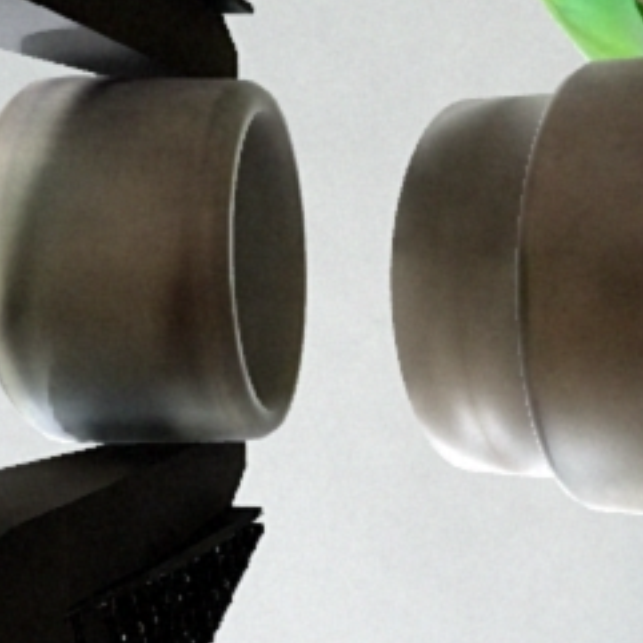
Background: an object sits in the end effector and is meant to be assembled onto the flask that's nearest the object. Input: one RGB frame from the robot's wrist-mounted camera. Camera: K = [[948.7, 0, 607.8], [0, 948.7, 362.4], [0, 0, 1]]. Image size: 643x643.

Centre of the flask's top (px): (484, 288)
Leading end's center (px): (273, 262)
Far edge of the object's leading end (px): (308, 264)
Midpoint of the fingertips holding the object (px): (246, 264)
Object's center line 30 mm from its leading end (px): (93, 261)
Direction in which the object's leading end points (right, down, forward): [0.99, -0.01, 0.12]
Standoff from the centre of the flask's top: 47 mm
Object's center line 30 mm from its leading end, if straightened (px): (139, 263)
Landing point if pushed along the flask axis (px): (519, 261)
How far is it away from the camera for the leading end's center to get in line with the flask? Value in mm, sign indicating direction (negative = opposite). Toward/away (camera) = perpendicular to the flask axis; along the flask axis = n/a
-13
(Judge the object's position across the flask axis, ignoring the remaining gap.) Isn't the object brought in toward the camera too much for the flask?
No
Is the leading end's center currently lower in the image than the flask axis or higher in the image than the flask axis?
Higher
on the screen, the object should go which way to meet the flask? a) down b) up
a
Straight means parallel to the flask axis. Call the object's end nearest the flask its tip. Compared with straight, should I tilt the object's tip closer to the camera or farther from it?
Closer to the camera.
